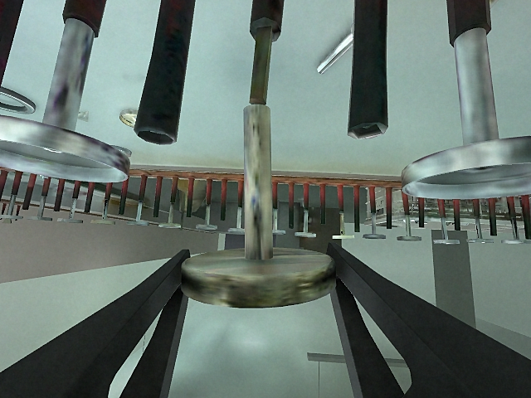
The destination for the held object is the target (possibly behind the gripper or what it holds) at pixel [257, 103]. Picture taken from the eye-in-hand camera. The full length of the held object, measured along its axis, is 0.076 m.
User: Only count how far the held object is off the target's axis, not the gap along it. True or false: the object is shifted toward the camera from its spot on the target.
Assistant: True
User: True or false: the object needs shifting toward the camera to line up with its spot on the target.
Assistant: False
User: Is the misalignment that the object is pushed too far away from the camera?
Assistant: No
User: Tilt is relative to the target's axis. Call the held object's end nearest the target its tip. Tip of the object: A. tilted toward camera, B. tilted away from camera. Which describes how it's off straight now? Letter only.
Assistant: A
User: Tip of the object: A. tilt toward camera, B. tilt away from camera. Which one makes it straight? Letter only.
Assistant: B
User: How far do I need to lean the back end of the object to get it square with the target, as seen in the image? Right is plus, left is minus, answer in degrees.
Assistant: -4°
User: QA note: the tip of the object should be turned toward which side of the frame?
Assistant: Right
